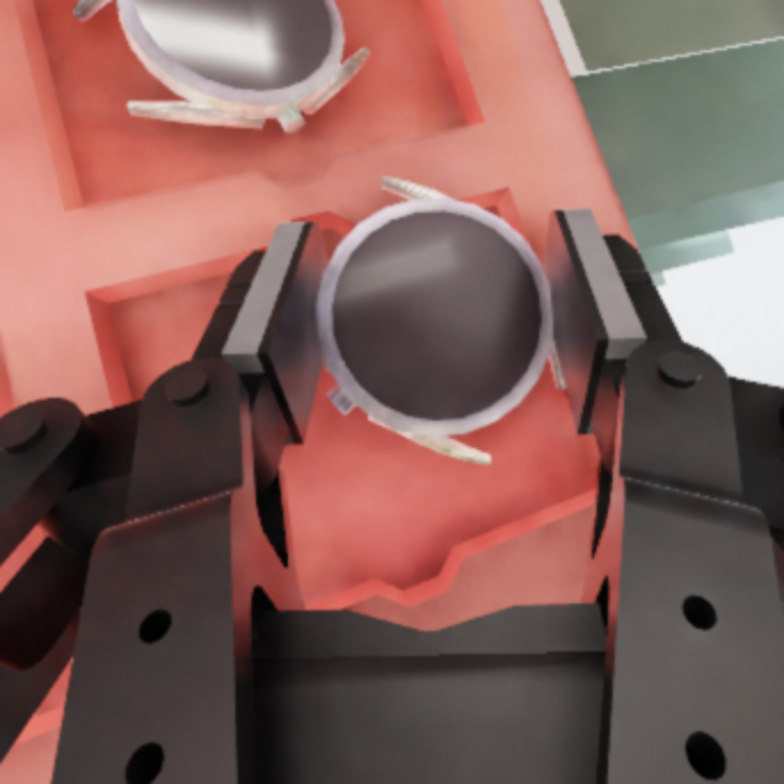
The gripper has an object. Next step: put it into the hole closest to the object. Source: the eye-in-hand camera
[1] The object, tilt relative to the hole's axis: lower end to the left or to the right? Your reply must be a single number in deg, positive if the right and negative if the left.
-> +2.2
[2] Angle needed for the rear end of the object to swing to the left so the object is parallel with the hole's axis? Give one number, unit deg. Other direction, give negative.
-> -2.2
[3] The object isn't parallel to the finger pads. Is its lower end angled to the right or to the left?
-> left
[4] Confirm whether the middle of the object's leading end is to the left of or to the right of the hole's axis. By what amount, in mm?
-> 13.2 mm right
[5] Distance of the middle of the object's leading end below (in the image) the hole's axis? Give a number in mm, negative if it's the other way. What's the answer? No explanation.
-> -16.2
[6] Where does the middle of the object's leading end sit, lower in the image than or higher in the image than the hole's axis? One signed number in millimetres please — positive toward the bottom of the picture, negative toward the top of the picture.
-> -16.2
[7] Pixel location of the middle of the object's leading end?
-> [432, 319]
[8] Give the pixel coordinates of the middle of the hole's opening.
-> [366, 397]
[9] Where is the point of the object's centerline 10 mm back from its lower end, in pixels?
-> [439, 313]
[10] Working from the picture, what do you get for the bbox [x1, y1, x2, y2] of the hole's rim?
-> [77, 169, 628, 703]
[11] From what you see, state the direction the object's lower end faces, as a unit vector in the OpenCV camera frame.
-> [-0.14, 0.12, 0.98]
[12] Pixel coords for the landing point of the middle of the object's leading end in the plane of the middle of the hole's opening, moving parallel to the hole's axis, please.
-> [430, 322]
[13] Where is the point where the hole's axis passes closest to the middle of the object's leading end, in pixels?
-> [366, 397]
